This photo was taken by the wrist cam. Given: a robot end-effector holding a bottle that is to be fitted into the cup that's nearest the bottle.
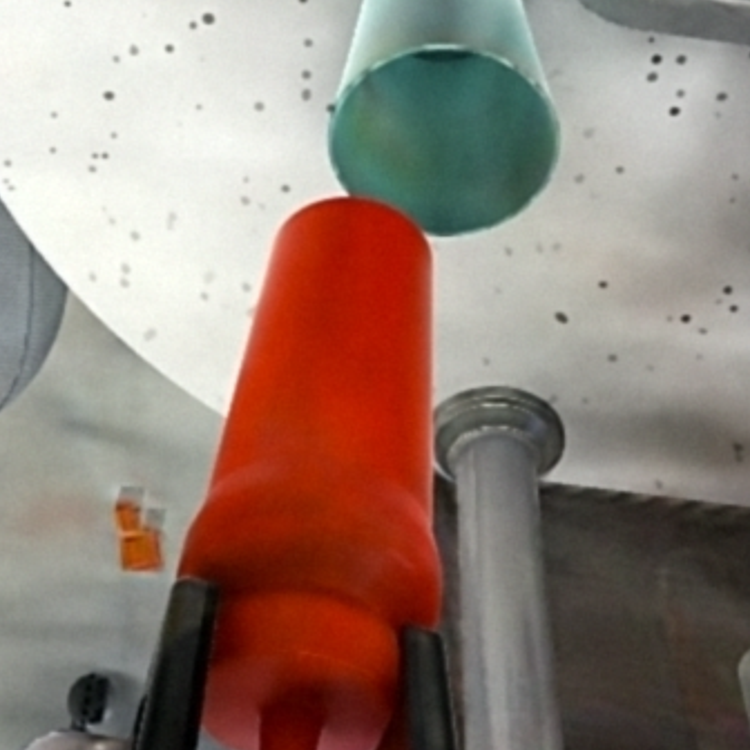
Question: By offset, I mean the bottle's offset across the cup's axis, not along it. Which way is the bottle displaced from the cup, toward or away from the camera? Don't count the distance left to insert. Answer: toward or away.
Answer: away
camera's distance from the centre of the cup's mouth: 25.0 cm
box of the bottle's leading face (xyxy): [272, 192, 433, 316]
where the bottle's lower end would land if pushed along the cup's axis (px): (359,176)
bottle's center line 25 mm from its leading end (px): (340,350)
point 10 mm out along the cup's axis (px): (443,174)
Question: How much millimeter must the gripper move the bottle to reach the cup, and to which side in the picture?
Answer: 17.2 mm to the right
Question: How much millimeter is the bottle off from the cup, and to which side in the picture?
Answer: 17.2 mm to the left
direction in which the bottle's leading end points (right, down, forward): [0.07, -0.53, 0.85]
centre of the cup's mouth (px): (443,145)
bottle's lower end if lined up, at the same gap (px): (444,224)
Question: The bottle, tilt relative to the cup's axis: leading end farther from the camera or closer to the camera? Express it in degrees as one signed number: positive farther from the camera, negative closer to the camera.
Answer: -1
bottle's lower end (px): (352,256)
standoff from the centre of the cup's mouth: 26.3 mm
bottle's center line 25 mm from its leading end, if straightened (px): (344,349)
